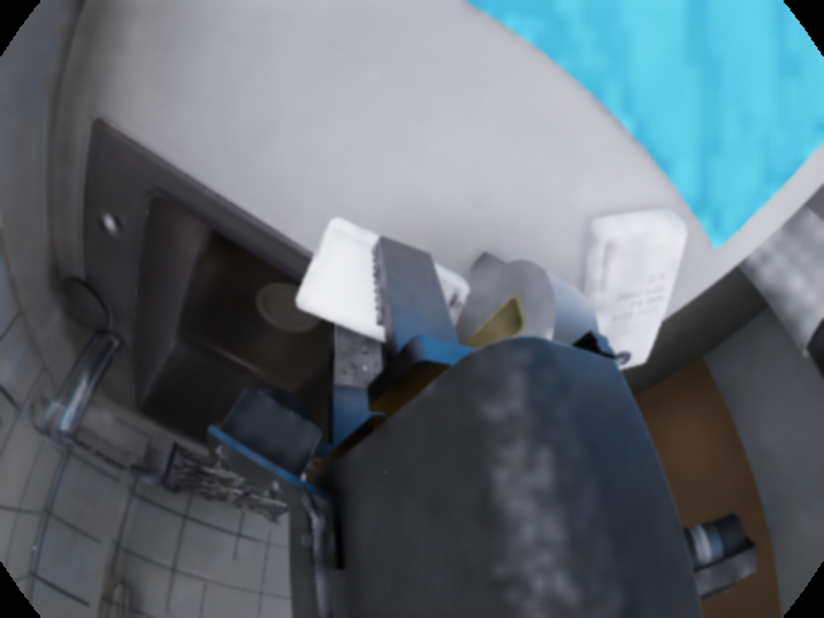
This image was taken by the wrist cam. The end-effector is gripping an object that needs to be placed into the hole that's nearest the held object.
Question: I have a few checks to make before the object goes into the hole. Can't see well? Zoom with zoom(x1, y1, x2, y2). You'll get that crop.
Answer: zoom(250, 170, 540, 460)
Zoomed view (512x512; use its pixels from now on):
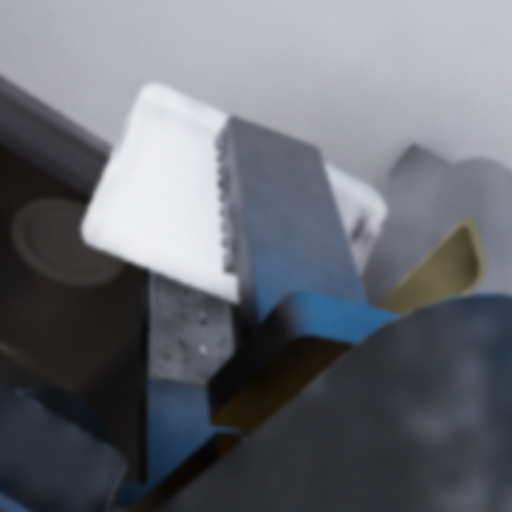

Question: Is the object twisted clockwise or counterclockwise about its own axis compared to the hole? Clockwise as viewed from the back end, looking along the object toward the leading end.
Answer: Counterclockwise

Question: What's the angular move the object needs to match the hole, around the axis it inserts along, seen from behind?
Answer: 25.5 degrees clockwise

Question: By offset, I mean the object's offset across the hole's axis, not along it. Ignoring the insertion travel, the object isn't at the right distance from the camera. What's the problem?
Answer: It's too far from the camera.

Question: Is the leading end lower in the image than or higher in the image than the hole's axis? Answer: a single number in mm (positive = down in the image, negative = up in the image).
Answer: 0

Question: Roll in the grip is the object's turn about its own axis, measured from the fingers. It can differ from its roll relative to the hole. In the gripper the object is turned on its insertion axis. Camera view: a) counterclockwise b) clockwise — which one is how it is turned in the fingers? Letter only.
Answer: a

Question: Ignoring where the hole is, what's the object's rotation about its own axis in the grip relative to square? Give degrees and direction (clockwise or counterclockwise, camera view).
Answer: 25.3° counterclockwise

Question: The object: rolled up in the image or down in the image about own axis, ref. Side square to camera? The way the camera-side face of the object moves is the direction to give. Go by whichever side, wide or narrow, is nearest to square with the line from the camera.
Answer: Down

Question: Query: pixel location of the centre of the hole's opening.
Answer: [424, 293]

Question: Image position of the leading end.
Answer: [348, 261]

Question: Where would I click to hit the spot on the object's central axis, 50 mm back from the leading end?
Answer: [181, 187]

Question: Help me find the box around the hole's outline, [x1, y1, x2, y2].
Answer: [377, 219, 482, 362]

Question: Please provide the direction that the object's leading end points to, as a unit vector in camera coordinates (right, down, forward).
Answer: [0.87, 0.38, 0.32]

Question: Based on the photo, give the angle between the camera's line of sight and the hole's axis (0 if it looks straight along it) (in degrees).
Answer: 56.9°

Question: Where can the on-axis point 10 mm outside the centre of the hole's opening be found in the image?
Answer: [397, 282]

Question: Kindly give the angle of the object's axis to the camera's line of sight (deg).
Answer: 65.0°

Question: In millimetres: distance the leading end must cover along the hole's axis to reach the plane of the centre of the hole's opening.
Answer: 26 mm

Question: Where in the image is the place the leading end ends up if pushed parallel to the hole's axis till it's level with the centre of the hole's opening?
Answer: [420, 291]

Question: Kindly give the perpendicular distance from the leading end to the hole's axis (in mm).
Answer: 2 mm
